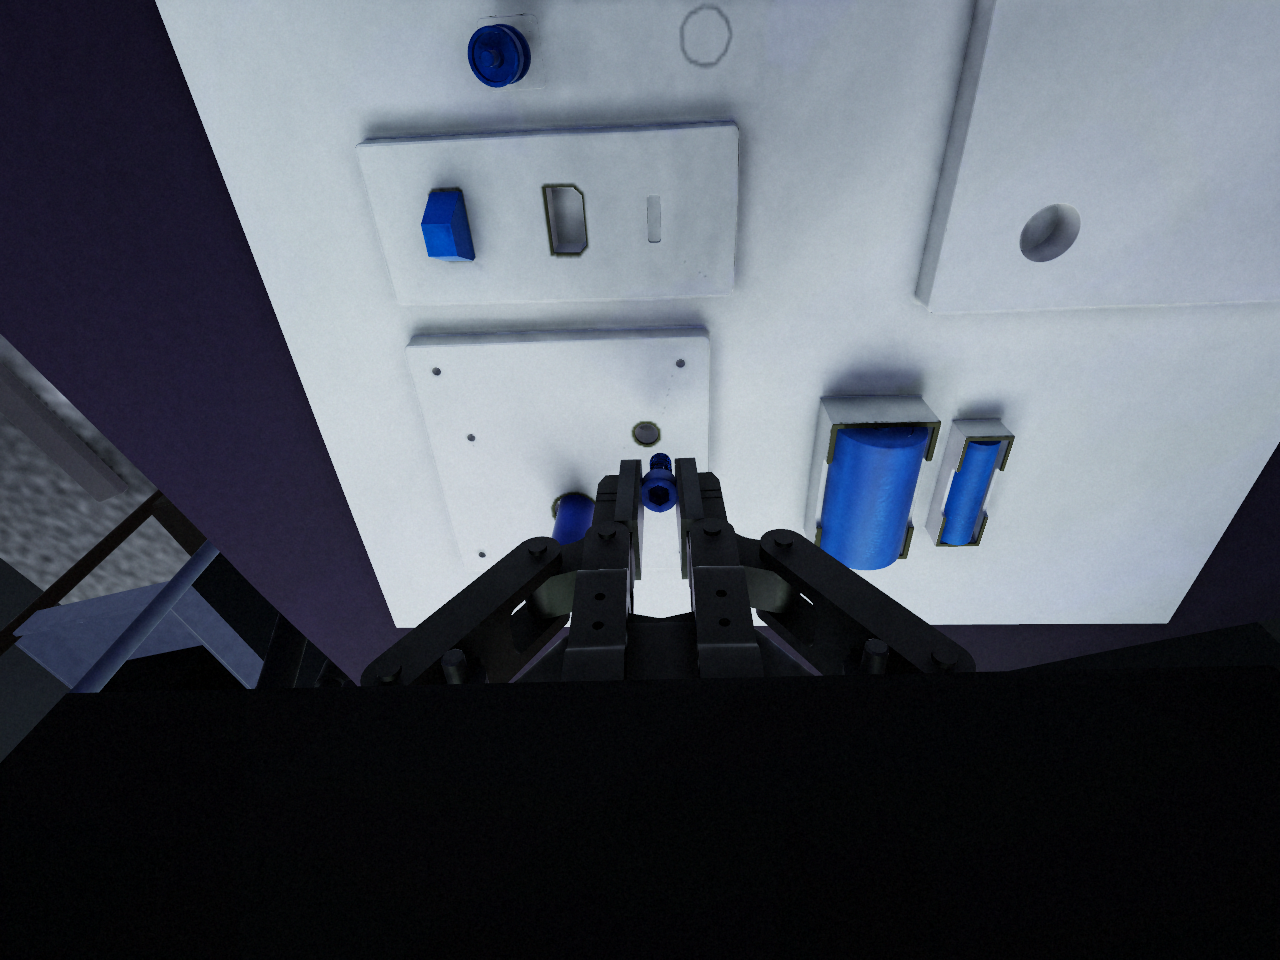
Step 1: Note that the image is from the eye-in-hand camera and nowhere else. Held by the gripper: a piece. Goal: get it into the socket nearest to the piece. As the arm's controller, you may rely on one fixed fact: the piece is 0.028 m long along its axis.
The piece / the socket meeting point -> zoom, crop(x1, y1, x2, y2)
crop(610, 390, 740, 520)
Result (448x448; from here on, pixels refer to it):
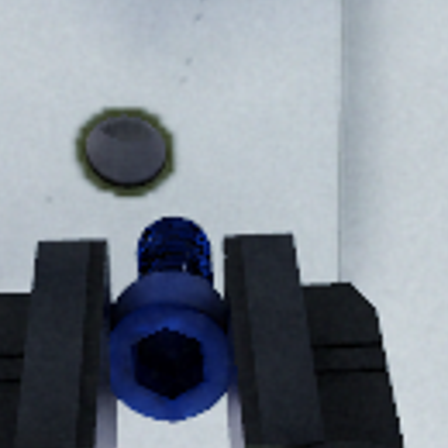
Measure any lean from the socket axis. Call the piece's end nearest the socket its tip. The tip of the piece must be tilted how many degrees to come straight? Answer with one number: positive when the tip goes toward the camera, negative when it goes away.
+11°
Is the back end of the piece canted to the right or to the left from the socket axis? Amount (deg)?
left, 1°
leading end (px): (174, 249)
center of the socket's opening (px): (126, 152)
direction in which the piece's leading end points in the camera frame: [0.04, -0.41, 0.91]
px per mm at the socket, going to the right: 8.9
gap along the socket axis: 20.0 mm
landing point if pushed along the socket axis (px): (175, 151)
